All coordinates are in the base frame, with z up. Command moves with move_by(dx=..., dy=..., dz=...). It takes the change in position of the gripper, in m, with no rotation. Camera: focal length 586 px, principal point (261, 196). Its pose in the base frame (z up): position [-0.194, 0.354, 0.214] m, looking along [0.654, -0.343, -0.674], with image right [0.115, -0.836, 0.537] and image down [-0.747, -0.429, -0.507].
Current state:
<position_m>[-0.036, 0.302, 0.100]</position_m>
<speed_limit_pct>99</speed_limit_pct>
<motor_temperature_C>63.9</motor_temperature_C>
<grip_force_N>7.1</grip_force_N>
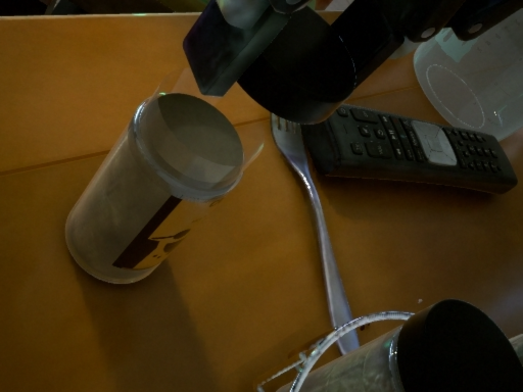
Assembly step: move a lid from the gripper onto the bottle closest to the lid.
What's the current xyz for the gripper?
[-0.036, 0.302, 0.100]
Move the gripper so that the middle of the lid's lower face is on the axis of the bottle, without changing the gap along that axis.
move_by(dx=-0.013, dy=0.011, dz=0.000)
